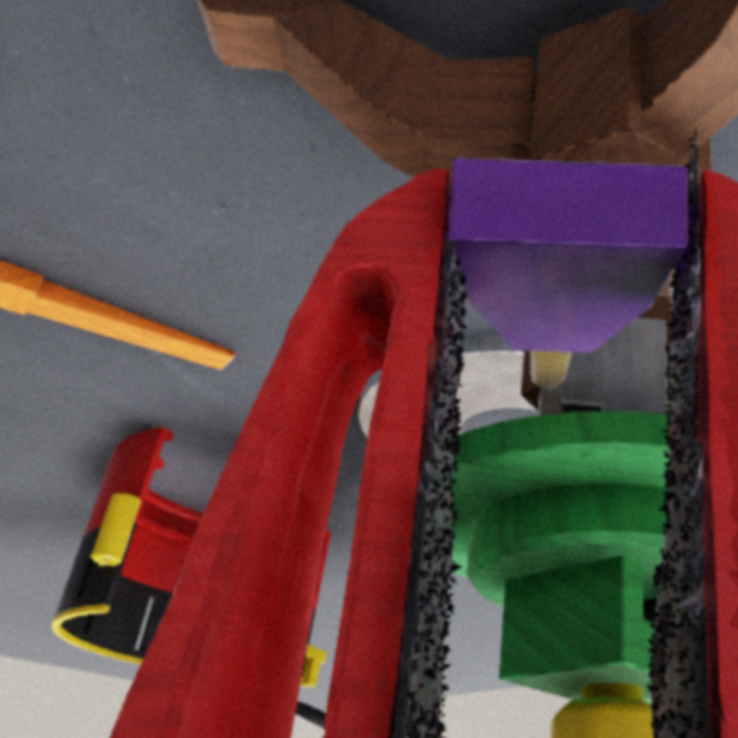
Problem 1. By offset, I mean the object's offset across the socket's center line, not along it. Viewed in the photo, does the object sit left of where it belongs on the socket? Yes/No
Yes

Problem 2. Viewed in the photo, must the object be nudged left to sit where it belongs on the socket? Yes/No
No

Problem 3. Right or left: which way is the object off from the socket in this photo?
It's off to the left.

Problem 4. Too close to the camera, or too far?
Too far.

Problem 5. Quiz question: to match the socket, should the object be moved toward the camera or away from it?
Toward it

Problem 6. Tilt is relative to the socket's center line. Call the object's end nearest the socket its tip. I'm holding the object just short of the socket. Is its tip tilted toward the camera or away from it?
Away from the camera.
